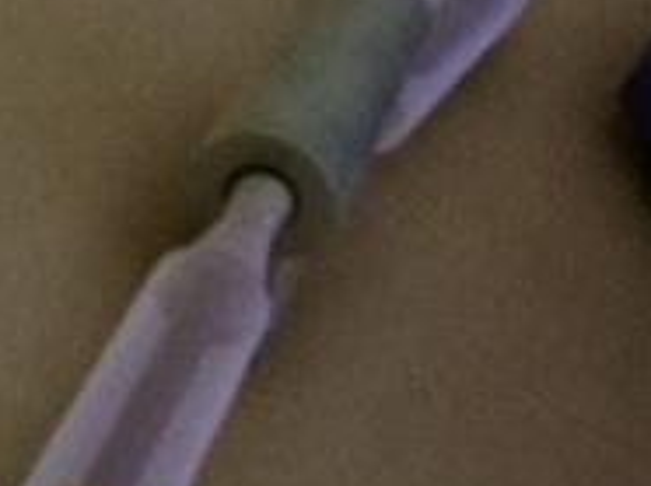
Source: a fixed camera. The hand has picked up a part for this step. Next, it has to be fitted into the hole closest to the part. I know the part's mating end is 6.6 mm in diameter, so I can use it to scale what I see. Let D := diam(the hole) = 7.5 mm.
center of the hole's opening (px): x=261, y=197
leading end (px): x=263, y=198
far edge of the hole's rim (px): x=246, y=224
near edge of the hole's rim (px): x=276, y=169
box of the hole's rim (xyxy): [222, 164, 300, 230]
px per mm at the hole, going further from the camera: 8.2
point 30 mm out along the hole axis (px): x=143, y=405
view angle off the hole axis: 40°
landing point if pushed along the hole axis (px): x=270, y=185
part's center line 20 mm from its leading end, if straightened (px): x=187, y=332
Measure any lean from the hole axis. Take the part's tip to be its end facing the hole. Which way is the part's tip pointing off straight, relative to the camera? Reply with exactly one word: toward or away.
away
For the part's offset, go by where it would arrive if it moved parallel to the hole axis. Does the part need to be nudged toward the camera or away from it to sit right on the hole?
Away from it
